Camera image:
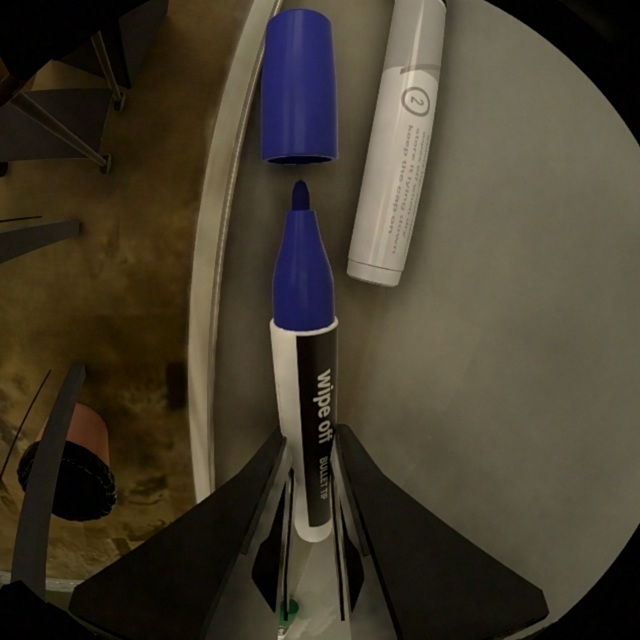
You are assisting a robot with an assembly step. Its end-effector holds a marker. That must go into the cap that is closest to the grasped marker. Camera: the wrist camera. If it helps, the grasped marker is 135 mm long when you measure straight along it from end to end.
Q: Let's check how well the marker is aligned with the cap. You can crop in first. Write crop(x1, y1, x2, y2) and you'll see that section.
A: crop(230, 110, 400, 280)
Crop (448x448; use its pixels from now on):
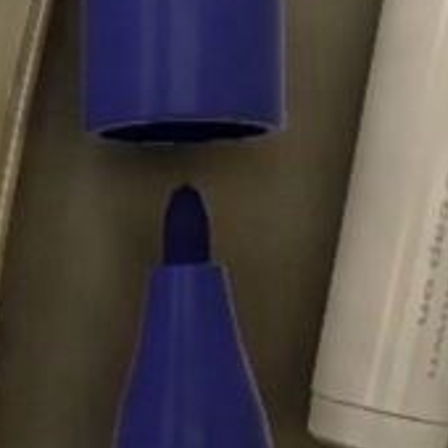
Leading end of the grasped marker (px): [185, 182]
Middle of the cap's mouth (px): [183, 131]
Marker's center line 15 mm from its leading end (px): [188, 348]
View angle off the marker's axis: 85 degrees
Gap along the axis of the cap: 5 mm
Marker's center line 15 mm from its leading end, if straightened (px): [188, 348]
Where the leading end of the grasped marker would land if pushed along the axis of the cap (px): [184, 129]
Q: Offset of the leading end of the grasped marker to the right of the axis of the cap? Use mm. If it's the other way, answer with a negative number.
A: 0
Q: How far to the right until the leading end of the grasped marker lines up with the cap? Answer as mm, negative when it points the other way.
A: 0
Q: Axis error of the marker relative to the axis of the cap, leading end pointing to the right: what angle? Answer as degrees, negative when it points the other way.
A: 0
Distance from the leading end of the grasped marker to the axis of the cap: 2 mm
